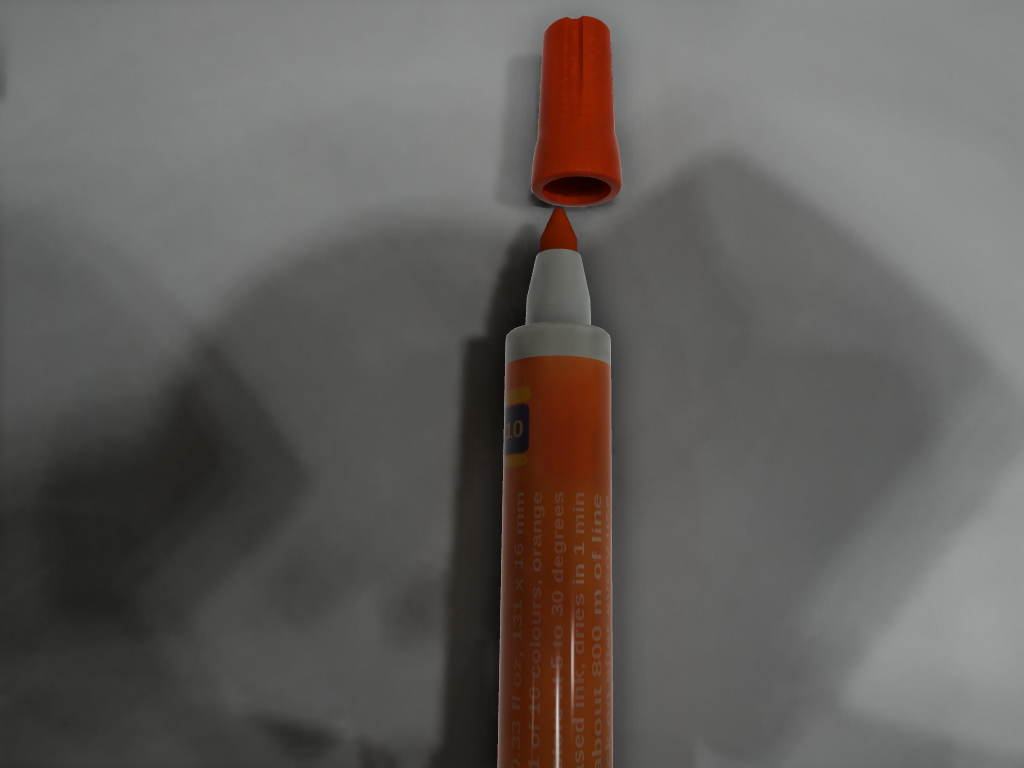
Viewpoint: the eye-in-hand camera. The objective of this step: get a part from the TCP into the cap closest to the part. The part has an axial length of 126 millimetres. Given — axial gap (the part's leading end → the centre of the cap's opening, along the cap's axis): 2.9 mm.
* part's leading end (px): (558,207)
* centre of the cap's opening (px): (576,190)
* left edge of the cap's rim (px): (542,191)
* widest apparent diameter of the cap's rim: 69 px
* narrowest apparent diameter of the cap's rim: 27 px
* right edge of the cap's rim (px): (610,190)
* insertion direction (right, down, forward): [0.02, -0.99, 0.16]
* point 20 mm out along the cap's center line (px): (575,310)
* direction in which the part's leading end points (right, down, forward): [0.02, -0.98, 0.22]
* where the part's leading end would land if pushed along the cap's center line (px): (559,190)
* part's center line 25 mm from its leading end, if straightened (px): (557,358)

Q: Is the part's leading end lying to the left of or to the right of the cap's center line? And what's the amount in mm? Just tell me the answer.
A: left, 2.8 mm

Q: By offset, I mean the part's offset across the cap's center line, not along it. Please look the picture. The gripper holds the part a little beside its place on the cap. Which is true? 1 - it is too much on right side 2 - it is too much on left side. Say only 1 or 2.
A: 2

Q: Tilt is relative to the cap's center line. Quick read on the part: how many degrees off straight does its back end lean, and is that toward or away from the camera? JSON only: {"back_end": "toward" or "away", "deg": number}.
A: {"back_end": "toward", "deg": 3}

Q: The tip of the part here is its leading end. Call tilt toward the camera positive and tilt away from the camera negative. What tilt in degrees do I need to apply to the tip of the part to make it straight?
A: +3°
